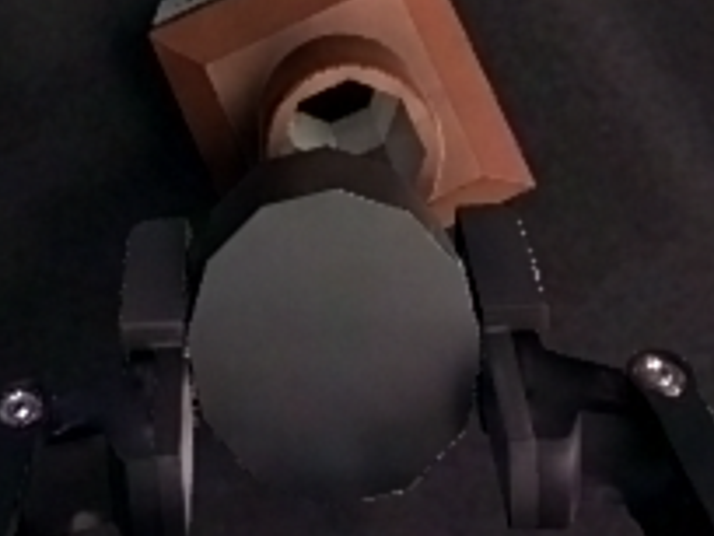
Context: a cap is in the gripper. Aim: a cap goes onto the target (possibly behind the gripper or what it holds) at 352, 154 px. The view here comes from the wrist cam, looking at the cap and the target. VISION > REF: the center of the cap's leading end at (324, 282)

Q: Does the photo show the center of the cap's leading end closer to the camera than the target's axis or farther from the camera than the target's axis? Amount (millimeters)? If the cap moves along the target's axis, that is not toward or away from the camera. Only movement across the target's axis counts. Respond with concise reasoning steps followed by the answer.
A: Leading end at (324, 282), target at (352, 154)
Gap along the axis ≈ 5.8 mm
Pushed straight on, it lands at (321, 266)
Its miss has a component of 103.7 px farther from the camera
Scale that way ≈ 7.55 px/mm
Offset = 103.7 / 7.55 = 13.7 mm
So: Farther, 13.7 mm

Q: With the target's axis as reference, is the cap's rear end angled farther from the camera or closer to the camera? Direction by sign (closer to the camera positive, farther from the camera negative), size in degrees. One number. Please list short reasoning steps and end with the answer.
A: Leading end at (324, 282)
20 mm back along its center line: (333, 338)
If it were straight, that would be at (334, 347)
The difference has a component of 8.1 px closer to the camera
At about 8.92 px/mm, that's 8.1 / 8.92 = 0.9 mm
Its rear end leans asin(0.9 / 20) = 3° that way, so its leading end points farther from the camera
So: 3

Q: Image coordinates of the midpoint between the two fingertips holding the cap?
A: (325, 288)

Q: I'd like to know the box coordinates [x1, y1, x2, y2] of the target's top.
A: [264, 63, 441, 246]

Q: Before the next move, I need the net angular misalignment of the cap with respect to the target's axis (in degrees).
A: 3°
